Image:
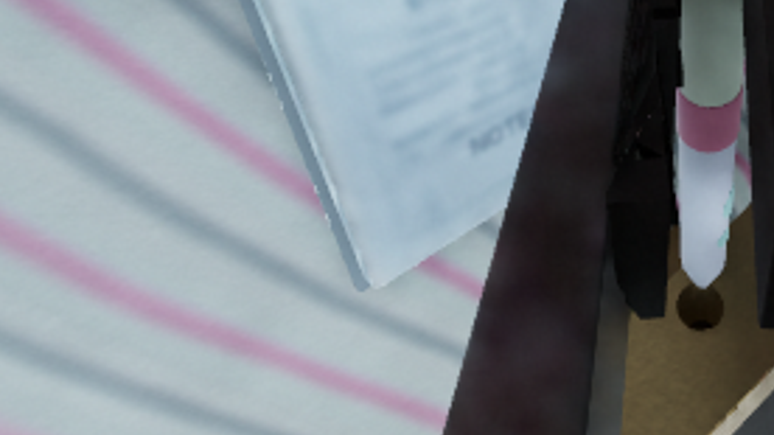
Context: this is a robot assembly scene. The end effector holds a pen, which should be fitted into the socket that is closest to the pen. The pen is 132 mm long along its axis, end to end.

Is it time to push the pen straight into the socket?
Not yet. Swing the pen's back end 5 degrees toward the bottom of the picture, pivoting on its leading end. Then push it straight in.
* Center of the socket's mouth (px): (700, 306)
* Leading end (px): (702, 281)
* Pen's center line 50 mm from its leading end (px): (706, 166)
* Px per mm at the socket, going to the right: 4.2
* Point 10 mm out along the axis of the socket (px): (699, 294)
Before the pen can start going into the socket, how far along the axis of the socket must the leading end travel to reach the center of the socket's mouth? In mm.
Unclear from nearly end-on: probably 14 to 34 mm. A look from the side would settle it.
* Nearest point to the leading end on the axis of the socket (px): (699, 281)
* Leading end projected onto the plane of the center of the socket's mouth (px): (703, 305)
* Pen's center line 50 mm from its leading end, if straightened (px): (698, 189)
